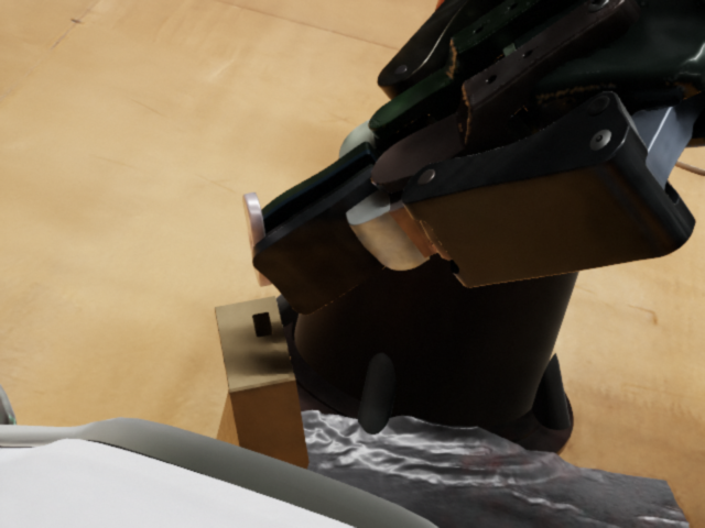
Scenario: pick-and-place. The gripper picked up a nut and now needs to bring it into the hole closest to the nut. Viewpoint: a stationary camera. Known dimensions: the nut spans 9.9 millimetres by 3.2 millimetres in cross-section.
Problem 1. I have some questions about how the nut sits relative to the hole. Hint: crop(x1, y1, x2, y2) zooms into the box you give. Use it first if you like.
crop(160, 140, 460, 440)
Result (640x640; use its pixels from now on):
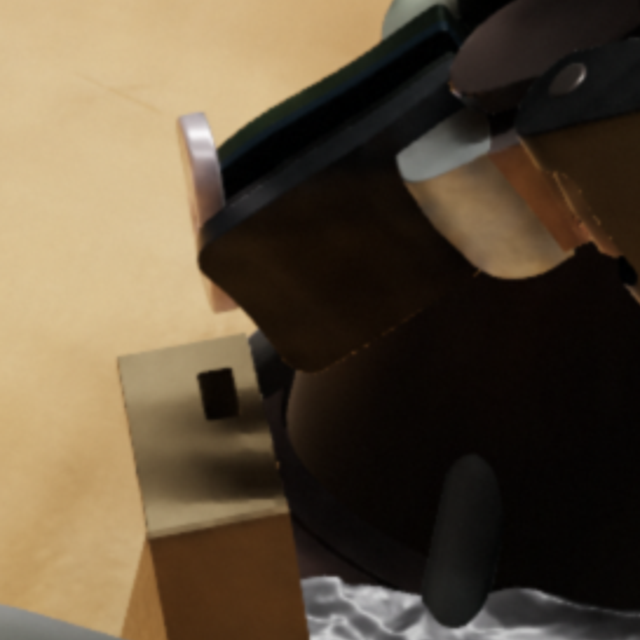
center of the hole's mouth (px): [219, 393]
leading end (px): [222, 303]
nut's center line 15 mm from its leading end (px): [204, 191]
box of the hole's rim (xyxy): [196, 366, 242, 421]
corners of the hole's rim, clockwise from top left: [196, 373], [231, 366], [242, 415], [206, 421]
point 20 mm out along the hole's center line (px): [194, 250]
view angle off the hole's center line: 57.5°
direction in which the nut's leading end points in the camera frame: [0.11, 0.85, 0.51]
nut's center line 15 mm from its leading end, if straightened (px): [203, 191]
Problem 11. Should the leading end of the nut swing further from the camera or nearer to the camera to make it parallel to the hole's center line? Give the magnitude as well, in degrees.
0.0°
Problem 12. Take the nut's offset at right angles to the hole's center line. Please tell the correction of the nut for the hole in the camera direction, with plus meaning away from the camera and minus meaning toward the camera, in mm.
+7 mm
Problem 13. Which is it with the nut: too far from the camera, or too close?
Too close to the camera, 7 mm.
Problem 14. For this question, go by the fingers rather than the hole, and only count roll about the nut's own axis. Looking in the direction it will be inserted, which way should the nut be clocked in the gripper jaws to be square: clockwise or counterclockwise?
Clockwise
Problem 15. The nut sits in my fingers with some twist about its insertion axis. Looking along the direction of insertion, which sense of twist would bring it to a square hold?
Clockwise
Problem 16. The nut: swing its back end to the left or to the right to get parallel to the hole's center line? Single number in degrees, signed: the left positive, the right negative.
0.4
